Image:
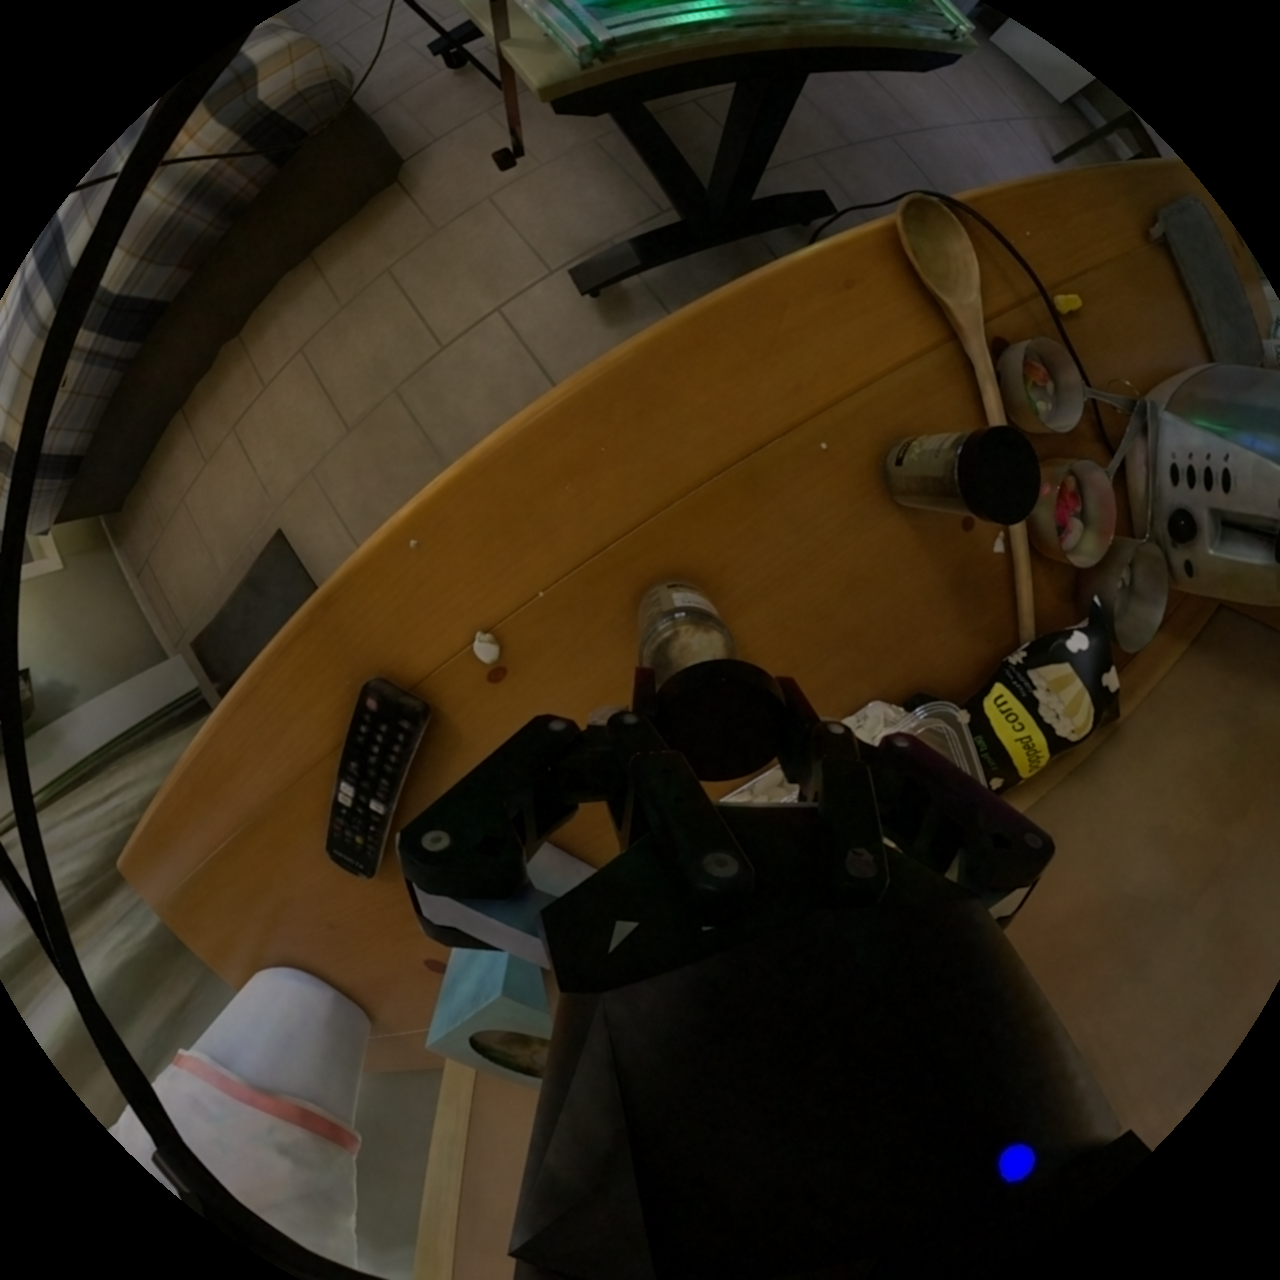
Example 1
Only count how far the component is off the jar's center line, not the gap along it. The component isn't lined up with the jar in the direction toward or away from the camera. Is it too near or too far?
Too far
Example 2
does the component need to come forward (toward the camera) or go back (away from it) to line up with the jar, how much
forward, 4.4 mm
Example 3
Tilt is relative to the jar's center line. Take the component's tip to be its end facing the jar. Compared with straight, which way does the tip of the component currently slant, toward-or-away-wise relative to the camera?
Toward the camera
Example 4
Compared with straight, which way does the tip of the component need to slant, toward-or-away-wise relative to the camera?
Away from the camera
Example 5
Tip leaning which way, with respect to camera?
Toward the camera.
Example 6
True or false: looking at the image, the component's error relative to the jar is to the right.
True
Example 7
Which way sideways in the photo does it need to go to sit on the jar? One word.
left
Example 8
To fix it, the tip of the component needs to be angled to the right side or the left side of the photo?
It needs to be angled to the left side.
